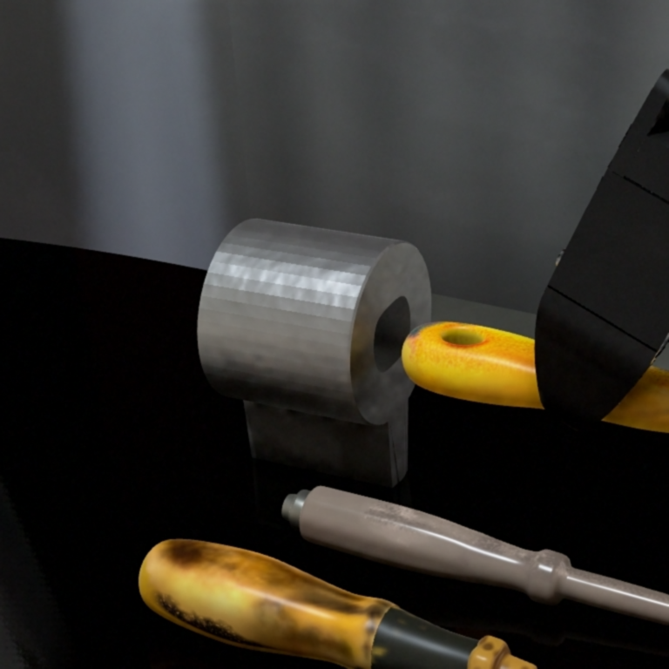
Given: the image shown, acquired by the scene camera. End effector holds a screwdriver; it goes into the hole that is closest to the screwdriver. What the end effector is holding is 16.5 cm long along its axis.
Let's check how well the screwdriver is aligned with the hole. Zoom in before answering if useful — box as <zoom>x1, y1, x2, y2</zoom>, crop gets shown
<zoom>280, 210, 570, 500</zoom>
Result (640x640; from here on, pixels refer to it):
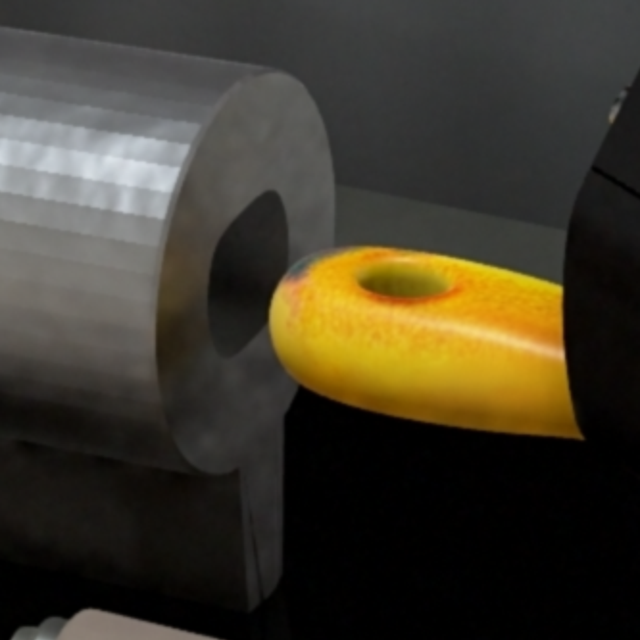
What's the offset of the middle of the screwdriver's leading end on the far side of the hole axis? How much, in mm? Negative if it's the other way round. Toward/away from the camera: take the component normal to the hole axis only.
-7
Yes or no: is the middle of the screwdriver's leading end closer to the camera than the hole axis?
yes
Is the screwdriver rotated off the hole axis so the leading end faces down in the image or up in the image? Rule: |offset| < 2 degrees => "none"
none
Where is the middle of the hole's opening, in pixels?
(248, 274)
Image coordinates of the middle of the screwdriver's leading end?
(273, 306)
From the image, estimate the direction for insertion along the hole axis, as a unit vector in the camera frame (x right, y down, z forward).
[-0.88, -0.16, 0.44]
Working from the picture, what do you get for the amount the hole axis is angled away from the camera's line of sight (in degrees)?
66
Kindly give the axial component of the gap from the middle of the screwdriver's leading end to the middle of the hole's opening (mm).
7
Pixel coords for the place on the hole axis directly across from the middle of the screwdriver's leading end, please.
(303, 283)
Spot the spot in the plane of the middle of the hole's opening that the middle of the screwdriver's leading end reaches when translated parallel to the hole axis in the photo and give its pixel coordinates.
(218, 297)
